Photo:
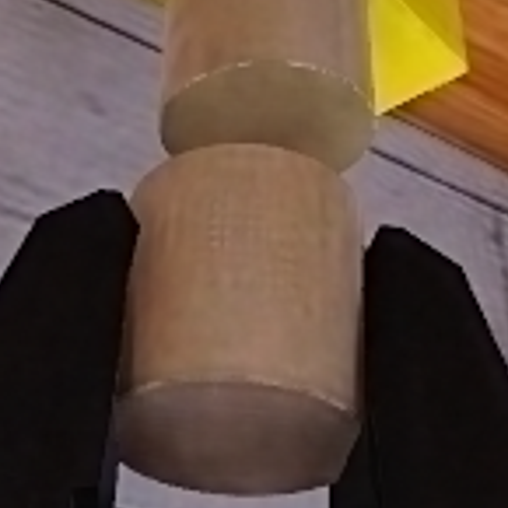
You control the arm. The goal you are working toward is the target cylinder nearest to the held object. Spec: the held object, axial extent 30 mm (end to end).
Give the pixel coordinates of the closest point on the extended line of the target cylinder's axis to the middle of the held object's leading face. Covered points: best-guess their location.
(266,220)

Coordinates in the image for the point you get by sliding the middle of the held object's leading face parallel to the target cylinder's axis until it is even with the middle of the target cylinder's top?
(245,134)

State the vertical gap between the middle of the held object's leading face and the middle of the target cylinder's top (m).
0.0131 m

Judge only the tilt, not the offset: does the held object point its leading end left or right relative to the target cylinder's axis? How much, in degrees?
right, 2°

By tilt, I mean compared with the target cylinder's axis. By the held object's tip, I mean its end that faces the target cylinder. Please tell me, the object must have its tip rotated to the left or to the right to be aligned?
To the left.

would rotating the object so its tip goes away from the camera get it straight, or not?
no

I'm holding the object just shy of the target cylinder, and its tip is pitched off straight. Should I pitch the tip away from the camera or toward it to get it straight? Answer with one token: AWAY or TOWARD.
TOWARD

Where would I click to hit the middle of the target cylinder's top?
(266,134)

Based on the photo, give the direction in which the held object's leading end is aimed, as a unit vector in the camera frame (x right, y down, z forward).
[0.08, -0.80, 0.59]

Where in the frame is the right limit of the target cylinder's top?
(377,134)

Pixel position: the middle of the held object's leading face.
(244,220)

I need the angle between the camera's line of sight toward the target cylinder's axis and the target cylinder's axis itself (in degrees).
53°

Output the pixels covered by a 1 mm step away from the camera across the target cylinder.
4.6

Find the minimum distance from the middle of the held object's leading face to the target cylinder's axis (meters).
0.0027 m
